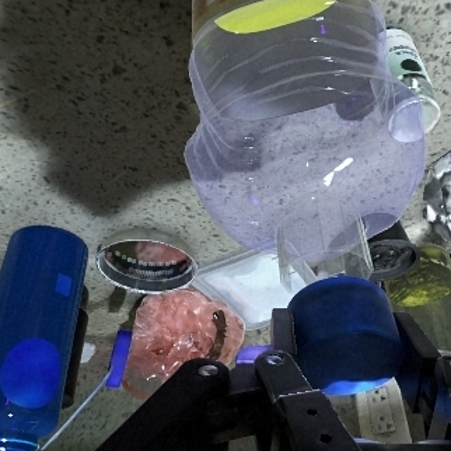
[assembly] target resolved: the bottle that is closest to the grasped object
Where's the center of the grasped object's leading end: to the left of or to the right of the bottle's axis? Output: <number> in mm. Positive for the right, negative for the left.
2.0
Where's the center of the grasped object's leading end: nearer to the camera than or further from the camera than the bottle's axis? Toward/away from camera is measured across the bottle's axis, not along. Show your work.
Leading end at (336, 310), bottle at (326, 276)
Gap along the axis ≈ 9.0 mm
Pushed straight on, it lands at (333, 291)
Its miss has a component of 16.2 px further from the camera
Scale that way ≈ 1.27 px/mm
Offset = 16.2 / 1.27 = 12.8 mm
So: further
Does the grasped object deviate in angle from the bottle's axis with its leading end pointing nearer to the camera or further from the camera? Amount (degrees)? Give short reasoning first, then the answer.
If it were straight, the grasped object would be seen about 63° from end-on
It's seen about 51° from end-on
Its tail end leans 63 - 51 = 12° nearer to the camera, so its leading end points further from the camera
So: 12° further
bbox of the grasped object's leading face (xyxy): [285, 274, 388, 341]
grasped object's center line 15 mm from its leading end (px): (342, 341)
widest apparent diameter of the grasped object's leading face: 104 px
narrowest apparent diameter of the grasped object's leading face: 65 px
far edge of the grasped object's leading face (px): (341, 340)
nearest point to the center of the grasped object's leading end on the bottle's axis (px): (329, 296)
